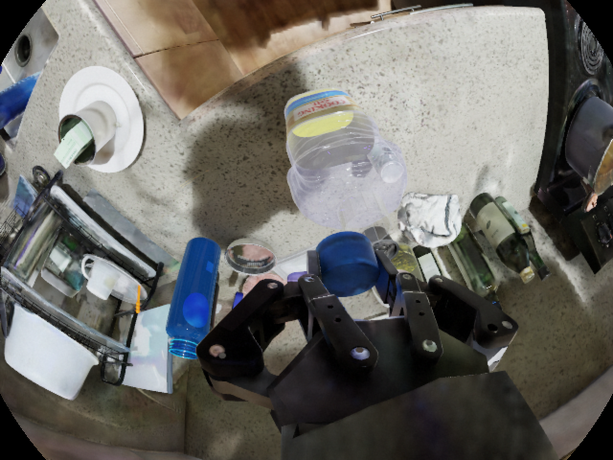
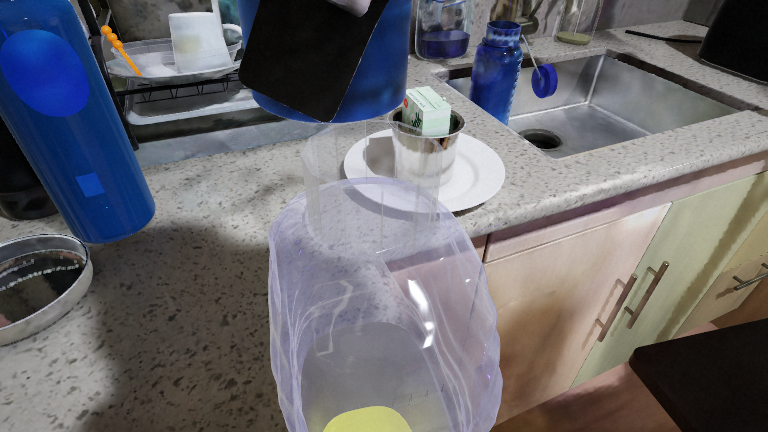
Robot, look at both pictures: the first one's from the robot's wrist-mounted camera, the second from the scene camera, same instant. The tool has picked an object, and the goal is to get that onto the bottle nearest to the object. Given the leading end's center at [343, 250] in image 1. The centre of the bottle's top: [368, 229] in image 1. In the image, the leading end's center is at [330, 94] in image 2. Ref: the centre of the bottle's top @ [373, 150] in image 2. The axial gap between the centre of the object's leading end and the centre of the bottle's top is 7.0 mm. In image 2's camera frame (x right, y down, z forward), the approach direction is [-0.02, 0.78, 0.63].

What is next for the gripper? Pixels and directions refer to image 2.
Move the object 10.8 mm to the right and 19.3 mm nearer to the camera. Then slide it straight on.
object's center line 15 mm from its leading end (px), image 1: [346, 267]
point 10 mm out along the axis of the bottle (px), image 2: [373, 113]
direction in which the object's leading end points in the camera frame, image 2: [-0.03, 0.79, 0.61]
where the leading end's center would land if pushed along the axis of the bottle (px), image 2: [332, 117]
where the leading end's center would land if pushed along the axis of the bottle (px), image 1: [341, 243]
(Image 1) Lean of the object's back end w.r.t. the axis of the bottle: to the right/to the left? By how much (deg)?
1° left
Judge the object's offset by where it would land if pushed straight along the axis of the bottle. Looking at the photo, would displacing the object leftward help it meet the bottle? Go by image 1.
No
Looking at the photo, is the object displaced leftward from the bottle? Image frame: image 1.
Yes
